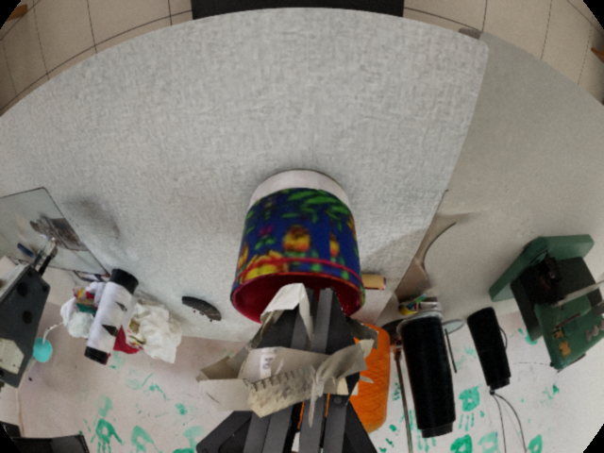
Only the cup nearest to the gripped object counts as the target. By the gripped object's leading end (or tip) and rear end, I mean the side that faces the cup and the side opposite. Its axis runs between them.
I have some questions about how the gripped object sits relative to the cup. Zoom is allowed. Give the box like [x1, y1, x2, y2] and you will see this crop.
[180, 90, 490, 400]
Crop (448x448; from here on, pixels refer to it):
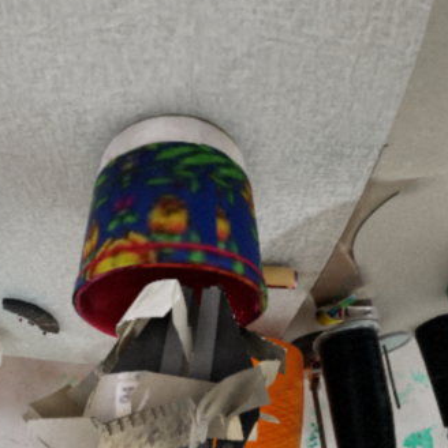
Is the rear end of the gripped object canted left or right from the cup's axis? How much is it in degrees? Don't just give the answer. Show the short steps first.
Leading end at [190, 335]
10 mm back along its center line: [190, 360]
If it were straight, that would be at [191, 361]
The difference has a component of 0.5 px left
At about 2.88 px/mm, that's 0.5 / 2.88 = 0.2 mm
Its rear end leans asin(0.2 / 10) = 1° that way, so its leading end points right
Answer: Left, 1 degree
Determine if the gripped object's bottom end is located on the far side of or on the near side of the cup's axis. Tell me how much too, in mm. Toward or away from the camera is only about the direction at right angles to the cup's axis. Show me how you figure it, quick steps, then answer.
Leading end at [190, 335], cup at [169, 312]
Gap along the axis ≈ 16.0 mm
Pushed straight in, it lands at [190, 297]
Its miss has a component of 14.8 px to the near side
Scale that way ≈ 1.1 px/mm
Offset = 14.8 / 1.1 = 13.5 mm
Answer: Near side, 13.5 mm
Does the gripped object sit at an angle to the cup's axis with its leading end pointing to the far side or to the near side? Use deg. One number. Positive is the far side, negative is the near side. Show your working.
If it were straight, the gripped object would be seen about 68° from end-on
It's seen about 63° from end-on
Its rear end leans 68 - 63 = 5° to the near side, so its leading end points to the far side
Answer: 5
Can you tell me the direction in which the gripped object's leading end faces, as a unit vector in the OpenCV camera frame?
[0.02, -0.65, 0.76]
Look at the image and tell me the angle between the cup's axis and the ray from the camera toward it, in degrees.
64 degrees
